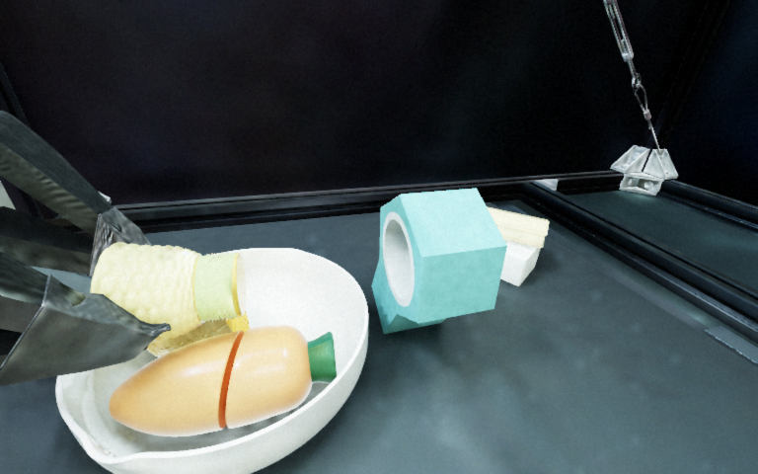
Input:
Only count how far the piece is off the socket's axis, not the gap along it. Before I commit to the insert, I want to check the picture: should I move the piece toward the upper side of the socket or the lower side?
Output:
Move it toward the upper side in the picture.
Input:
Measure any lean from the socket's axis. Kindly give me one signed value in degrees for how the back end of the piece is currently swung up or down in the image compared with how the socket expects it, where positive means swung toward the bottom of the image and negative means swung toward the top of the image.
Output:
-2°
